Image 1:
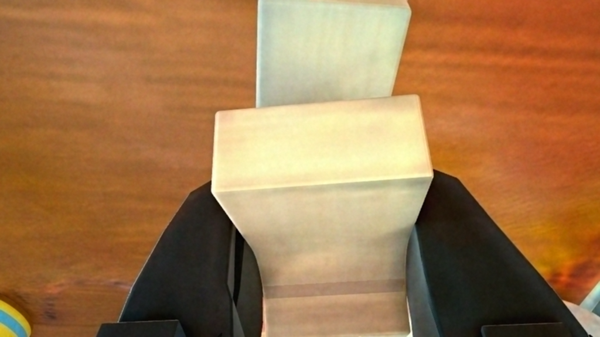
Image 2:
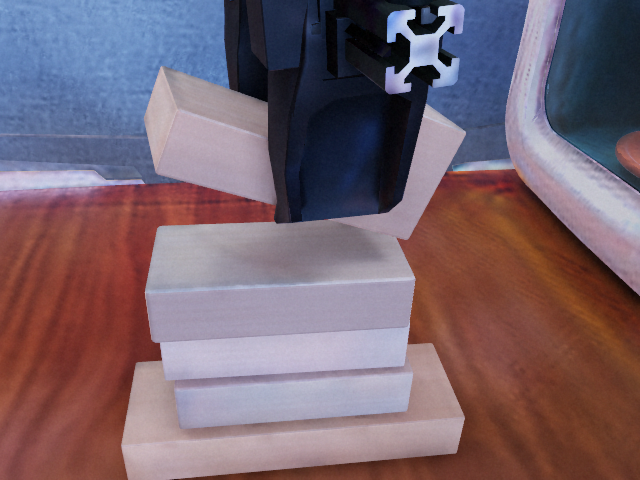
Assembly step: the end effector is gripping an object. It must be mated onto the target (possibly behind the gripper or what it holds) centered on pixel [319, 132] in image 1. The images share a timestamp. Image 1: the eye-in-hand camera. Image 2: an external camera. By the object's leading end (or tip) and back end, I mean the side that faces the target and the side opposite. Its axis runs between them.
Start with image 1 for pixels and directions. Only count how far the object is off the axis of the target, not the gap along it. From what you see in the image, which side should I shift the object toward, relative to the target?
The left
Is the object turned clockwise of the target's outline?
No.
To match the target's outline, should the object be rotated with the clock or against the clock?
with
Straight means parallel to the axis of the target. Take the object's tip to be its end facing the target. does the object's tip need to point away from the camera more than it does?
yes
